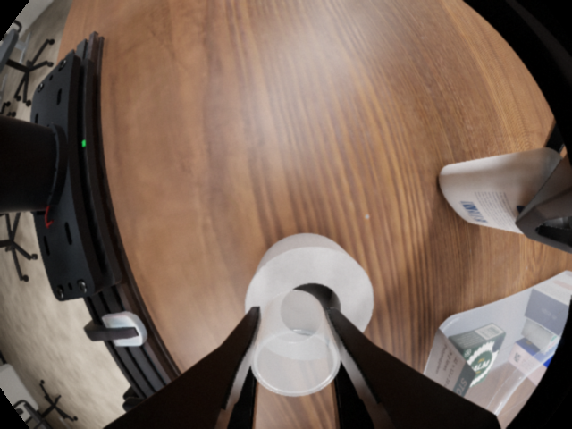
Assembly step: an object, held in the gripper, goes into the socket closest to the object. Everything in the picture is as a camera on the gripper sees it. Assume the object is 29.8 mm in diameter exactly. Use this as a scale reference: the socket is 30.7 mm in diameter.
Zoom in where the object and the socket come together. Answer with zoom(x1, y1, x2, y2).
zoom(210, 270, 360, 420)
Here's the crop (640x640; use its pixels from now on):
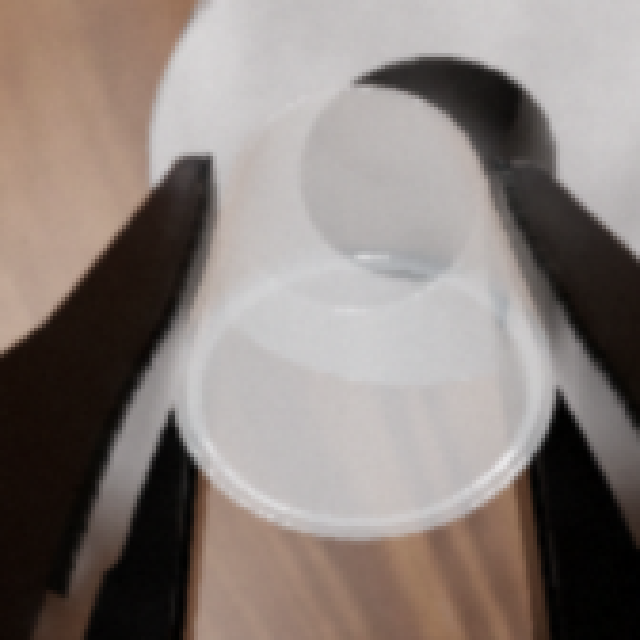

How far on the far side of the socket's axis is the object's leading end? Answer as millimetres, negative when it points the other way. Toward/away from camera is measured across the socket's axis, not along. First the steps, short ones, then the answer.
Leading end at x=356, y=204, socket at x=429, y=175
Gap along the axis ≈ 3.7 mm
Pushed straight in, it lands at x=356, y=188
Its miss has a component of 5.5 px away from the camera
Scale that way ≈ 7.22 px/mm
Offset = 5.5 / 7.22 = 0.8 mm
=> 0.8

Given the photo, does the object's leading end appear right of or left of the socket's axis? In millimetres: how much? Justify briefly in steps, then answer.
Leading end at x=356, y=204, socket at x=429, y=175
Gap along the axis ≈ 3.7 mm
Pushed straight in, it lands at x=356, y=188
Its miss has a component of 74.5 px left
Scale that way ≈ 8.47 px/mm
Offset = 74.5 / 8.47 = 8.8 mm
=> Left, 8.8 mm

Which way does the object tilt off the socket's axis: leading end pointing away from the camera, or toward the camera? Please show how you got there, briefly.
Leading end at x=356, y=204
30 mm back along its center line: x=362, y=337
If it were straight, that would be at x=361, y=363
The difference has a component of 24.7 px toward the camera
At about 8.52 px/mm, that's 24.7 / 8.52 = 2.9 mm
Its back end leans asin(2.9 / 30) = 6° that way, so its leading end points away from the camera
=> Away
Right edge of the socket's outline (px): x=557, y=157
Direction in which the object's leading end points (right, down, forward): [0.02, 0.03, 1.00]
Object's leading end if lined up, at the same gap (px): x=432, y=189
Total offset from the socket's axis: 8.8 mm
